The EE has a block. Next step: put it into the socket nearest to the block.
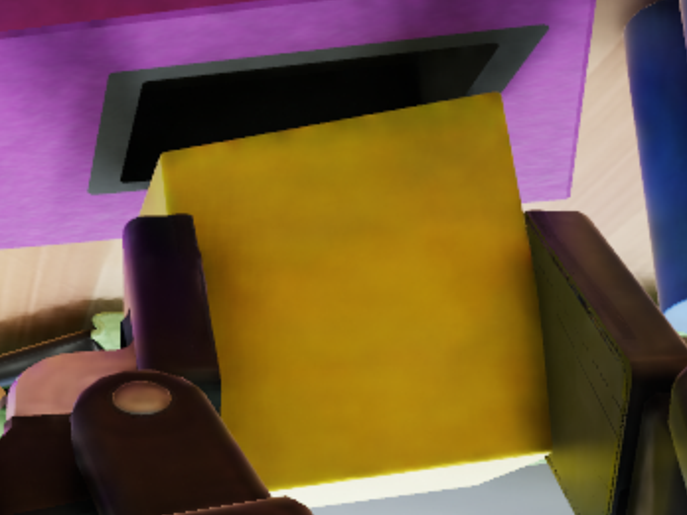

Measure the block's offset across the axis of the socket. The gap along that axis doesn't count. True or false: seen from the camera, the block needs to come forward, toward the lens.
True

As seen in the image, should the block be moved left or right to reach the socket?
Left

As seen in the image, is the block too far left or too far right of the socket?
Too far right

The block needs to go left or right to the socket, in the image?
Left

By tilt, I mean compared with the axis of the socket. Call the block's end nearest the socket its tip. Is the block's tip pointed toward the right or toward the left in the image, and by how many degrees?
Toward the left, 5°

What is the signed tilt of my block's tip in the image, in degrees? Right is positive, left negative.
-5°

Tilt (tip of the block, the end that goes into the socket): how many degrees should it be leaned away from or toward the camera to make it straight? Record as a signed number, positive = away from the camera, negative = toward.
5°

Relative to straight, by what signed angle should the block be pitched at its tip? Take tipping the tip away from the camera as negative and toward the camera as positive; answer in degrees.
-5°
